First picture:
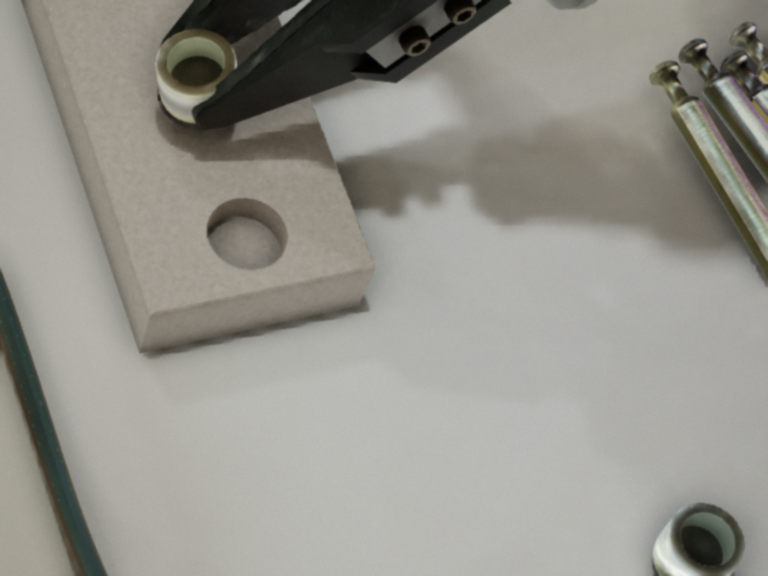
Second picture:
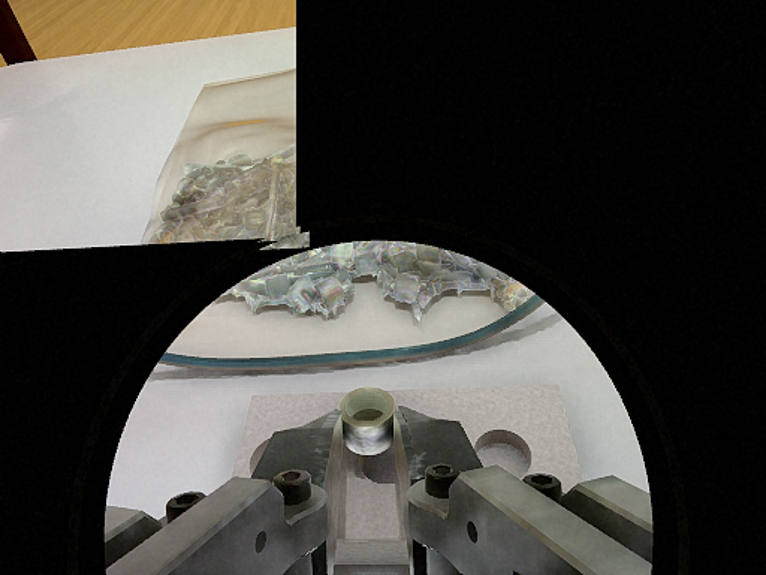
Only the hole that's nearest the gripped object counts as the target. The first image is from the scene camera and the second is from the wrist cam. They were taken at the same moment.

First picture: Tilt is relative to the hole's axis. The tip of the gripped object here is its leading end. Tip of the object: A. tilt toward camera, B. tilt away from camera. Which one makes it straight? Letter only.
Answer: A
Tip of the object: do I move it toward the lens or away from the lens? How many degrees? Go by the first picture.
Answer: Toward the lens, 4°
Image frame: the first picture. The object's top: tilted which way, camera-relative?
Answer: Toward the camera.
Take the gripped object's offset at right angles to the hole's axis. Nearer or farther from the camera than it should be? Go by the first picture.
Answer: nearer
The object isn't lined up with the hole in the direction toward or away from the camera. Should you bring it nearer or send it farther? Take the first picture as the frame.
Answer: Farther
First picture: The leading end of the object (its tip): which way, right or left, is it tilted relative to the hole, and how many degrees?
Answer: Right, 11°
